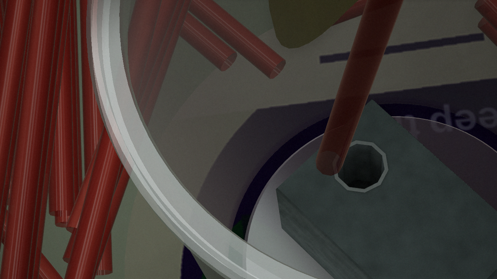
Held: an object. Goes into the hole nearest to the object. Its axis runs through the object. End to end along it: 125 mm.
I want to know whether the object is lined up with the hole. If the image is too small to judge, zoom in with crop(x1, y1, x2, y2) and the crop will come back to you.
crop(220, 10, 420, 210)
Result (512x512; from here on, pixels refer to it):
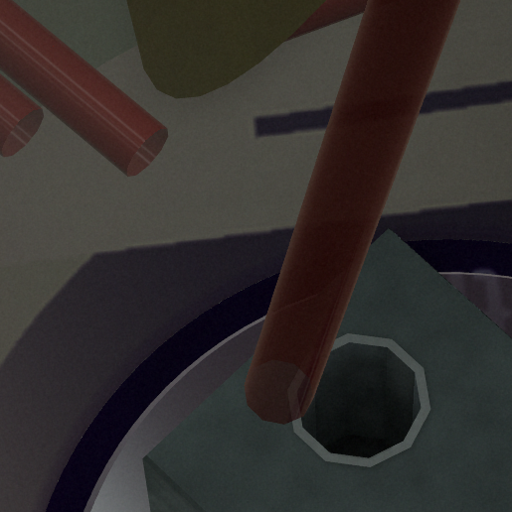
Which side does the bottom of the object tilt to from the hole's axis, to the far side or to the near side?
near side
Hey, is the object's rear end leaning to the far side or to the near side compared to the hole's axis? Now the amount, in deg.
far side, 3°
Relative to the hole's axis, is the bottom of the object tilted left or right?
left
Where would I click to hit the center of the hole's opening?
(358, 399)
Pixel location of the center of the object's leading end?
(278, 391)
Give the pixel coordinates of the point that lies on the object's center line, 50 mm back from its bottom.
(378, 102)
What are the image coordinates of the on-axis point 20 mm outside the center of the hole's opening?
(360, 307)
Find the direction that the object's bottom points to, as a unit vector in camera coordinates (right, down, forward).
[-0.08, 0.40, 0.91]
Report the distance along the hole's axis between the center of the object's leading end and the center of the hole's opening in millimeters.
1.8 mm
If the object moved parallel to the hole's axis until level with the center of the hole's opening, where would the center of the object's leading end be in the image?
(278, 399)
